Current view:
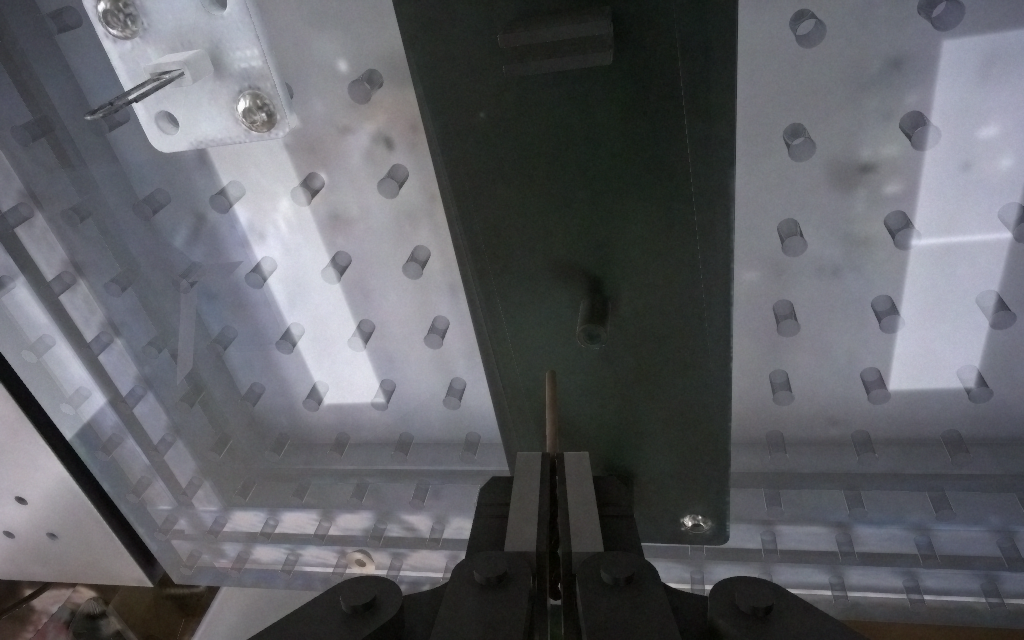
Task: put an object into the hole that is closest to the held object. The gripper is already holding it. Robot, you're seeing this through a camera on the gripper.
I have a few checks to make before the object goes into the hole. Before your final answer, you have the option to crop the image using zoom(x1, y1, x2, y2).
zoom(460, 300, 620, 460)
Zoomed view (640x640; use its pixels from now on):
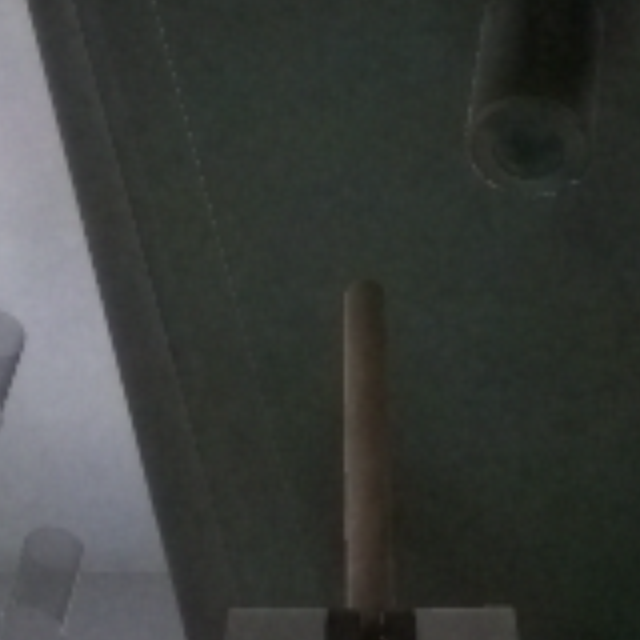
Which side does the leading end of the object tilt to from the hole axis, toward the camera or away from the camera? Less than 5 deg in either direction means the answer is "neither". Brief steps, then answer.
If it were straight, the object would be seen about 41° from end-on
It's seen about 41° from end-on
Its tail end leans 41 - 41 = 0°
Answer: neither
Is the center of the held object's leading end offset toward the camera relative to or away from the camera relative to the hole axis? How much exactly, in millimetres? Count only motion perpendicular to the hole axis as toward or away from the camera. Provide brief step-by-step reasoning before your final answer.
Leading end at x=365, y=293, hole at x=528, y=150
Gap along the axis ≈ 10.5 mm
Pushed straight in, it lands at x=384, y=186
Its miss has a component of 57.3 px away from the camera
Scale that way ≈ 12.44 px/mm
Offset = 57.3 / 12.44 = 4.6 mm
Answer: away, 4.6 mm
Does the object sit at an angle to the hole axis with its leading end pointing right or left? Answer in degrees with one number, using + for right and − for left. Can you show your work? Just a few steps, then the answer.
Leading end at x=365, y=293
20 mm back along its center line: x=368, y=530
If it were straight, that would be at x=322, y=528
The difference has a component of 46.3 px right
At about 18.25 px/mm, that's 46.3 / 18.25 = 2.5 mm
Its tail end leans asin(2.5 / 20) = 7° that way, so its leading end points left
Answer: -7
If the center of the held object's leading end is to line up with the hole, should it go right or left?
right
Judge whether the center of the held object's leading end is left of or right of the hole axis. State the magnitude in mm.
left, 8.6 mm
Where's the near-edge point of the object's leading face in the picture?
x=367, y=277
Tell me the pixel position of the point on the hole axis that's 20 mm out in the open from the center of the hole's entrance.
x=504, y=363
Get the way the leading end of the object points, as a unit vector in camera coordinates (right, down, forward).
[0.04, -0.59, 0.81]
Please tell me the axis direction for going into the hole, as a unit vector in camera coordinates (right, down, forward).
[0.16, -0.58, 0.79]
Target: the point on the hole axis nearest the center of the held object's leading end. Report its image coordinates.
x=516, y=257
